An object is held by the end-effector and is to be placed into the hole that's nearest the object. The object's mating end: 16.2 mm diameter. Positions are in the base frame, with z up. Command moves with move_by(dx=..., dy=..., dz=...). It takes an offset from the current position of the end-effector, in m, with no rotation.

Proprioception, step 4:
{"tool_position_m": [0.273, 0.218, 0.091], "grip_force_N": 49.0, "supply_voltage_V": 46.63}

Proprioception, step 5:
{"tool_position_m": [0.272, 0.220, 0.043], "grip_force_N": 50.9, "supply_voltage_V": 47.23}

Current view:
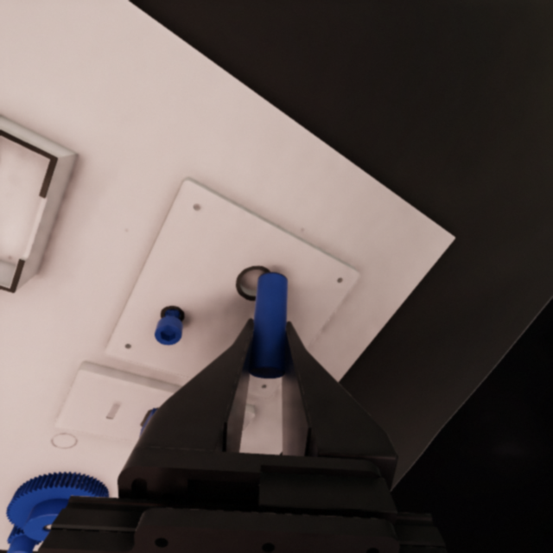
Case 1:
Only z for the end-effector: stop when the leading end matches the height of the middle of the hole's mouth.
move_by(dx=0.000, dy=0.000, dz=-0.007)
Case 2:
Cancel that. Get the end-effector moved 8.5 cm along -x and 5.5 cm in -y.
move_by(dx=-0.085, dy=-0.055, dz=0.000)
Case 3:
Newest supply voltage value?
47.23 V
